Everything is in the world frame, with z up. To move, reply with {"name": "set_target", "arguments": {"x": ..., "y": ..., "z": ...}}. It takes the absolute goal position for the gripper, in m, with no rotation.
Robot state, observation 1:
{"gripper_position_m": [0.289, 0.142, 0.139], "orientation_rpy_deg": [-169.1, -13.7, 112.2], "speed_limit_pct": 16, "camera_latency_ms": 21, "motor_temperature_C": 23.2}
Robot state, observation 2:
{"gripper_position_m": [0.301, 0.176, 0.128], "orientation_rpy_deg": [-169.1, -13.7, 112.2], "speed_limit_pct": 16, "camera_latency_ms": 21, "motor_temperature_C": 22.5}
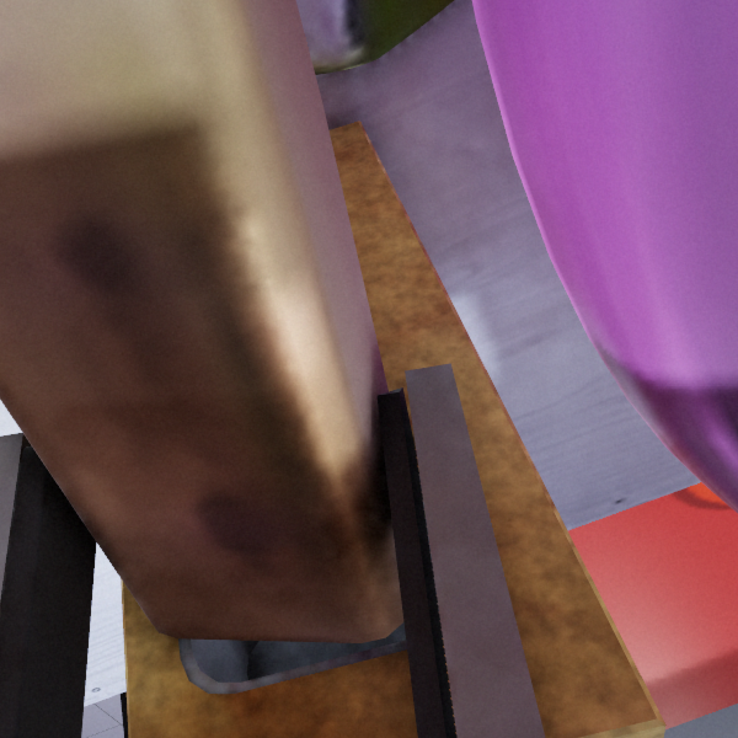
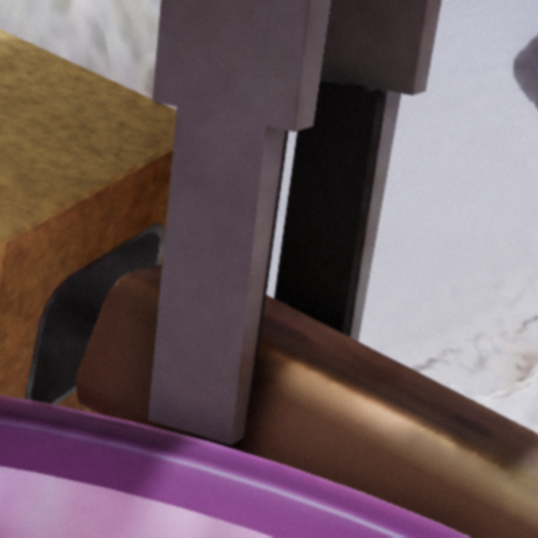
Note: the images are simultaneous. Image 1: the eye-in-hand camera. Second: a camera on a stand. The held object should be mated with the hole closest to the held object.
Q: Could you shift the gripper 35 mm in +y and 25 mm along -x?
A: {"name": "set_target", "arguments": {"x": 0.276, "y": 0.211, "z": 0.128}}
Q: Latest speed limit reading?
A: 16%
